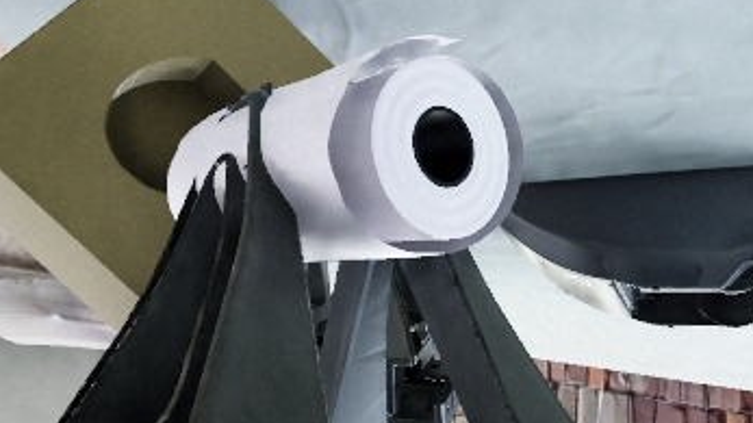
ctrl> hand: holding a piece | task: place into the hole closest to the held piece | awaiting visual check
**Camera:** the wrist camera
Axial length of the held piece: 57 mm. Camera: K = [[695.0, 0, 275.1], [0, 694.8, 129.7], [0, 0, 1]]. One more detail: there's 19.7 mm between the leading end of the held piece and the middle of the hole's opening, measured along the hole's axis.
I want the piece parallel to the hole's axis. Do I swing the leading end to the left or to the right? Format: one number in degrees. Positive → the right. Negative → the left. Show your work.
Leading end at (250, 184)
50 mm back along its center line: (404, 151)
If it were straight, that would be at (383, 100)
The difference has a component of 21.0 px to the right
At about 5.49 px/mm, that's 21.0 / 5.49 = 3.8 mm
Its rear end leans asin(3.8 / 50) = 4° that way, so its leading end points to the left
=> 4
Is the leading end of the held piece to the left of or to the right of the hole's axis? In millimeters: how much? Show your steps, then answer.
Leading end at (250, 184), hole at (189, 127)
Gap along the axis ≈ 19.7 mm
Pushed straight in, it lands at (216, 206)
Its miss has a component of 30.7 px to the right
Scale that way ≈ 3.95 px/mm
Offset = 30.7 / 3.95 = 7.8 mm
=> right, 7.8 mm
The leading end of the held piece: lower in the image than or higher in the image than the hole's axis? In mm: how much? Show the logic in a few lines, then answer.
Leading end at (250, 184), hole at (189, 127)
Gap along the axis ≈ 19.7 mm
Pushed straight in, it lands at (216, 206)
Its miss has a component of 74.2 px toward the bottom of the picture
Scale that way ≈ 3.95 px/mm
Offset = 74.2 / 3.95 = 18.8 mm
=> lower, 18.8 mm
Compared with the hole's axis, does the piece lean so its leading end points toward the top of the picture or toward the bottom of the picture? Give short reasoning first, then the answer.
Leading end at (250, 184)
50 mm back along its center line: (404, 151)
If it were straight, that would be at (383, 100)
The difference has a component of 46.1 px toward the bottom of the picture
At about 6.06 px/mm, that's 46.1 / 6.06 = 7.6 mm
Its rear end leans asin(7.6 / 50) = 9° that way, so its leading end points toward the top of the picture
=> up
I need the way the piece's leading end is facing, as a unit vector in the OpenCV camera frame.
[-0.50, 0.17, 0.85]
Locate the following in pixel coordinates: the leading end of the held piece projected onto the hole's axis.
(219, 97)
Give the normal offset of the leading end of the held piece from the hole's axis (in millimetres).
20.3 mm
